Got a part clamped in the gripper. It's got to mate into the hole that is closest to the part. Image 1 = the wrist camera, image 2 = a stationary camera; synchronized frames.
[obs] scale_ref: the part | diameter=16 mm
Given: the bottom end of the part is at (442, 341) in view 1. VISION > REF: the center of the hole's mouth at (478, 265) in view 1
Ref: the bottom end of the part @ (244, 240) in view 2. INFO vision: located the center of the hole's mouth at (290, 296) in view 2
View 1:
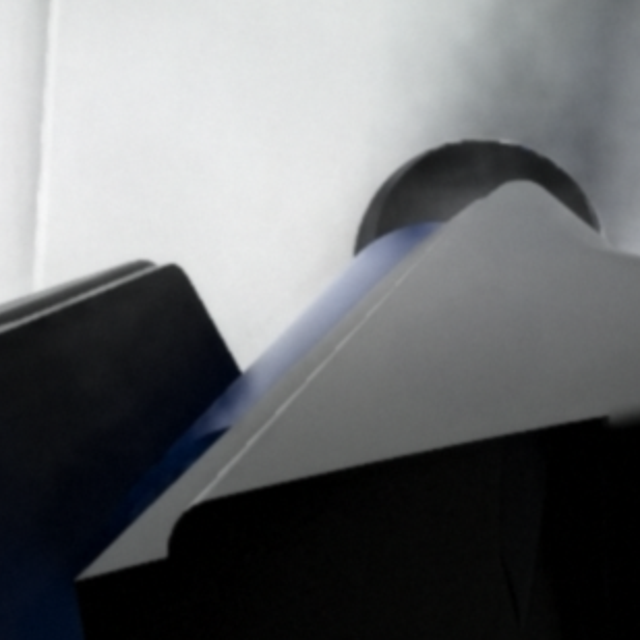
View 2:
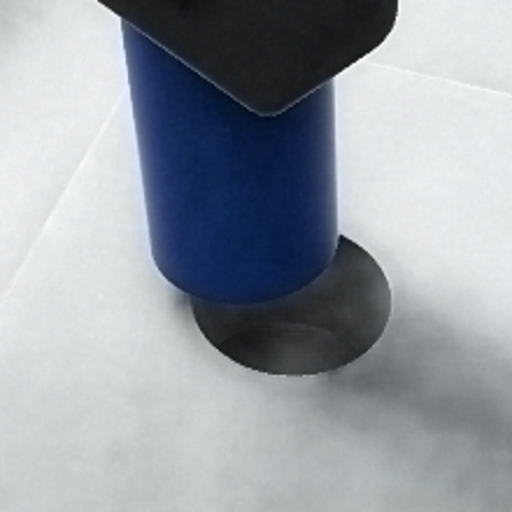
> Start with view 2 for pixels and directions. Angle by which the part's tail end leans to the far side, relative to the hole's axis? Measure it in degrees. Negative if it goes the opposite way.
4.0

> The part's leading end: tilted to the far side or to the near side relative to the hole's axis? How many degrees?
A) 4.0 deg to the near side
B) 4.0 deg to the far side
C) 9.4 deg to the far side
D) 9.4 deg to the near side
A

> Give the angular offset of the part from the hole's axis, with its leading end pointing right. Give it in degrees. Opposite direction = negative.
3.8

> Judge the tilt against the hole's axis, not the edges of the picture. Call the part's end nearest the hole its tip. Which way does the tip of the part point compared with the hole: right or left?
Right

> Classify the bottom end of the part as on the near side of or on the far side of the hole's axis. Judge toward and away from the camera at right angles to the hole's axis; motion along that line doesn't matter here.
far side

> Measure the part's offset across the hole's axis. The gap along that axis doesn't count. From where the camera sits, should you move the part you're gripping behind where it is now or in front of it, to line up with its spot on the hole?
In front

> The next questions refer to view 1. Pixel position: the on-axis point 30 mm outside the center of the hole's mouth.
(459, 322)

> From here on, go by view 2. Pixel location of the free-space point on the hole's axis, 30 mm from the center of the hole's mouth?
(302, 26)

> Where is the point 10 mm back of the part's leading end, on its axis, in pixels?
(237, 151)

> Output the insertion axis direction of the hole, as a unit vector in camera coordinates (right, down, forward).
[0.04, 0.65, 0.76]

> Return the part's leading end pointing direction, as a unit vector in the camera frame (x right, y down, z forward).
[0.10, 0.71, 0.70]

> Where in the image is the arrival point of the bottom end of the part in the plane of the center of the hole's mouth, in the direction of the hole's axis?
(244, 266)

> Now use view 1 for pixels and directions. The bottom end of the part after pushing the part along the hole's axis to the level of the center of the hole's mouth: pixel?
(444, 334)

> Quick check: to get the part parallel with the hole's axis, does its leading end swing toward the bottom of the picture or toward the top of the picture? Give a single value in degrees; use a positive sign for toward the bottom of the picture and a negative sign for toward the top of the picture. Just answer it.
4.6

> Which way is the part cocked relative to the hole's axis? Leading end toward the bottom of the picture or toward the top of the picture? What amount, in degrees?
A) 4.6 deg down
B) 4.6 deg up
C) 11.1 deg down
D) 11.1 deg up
B
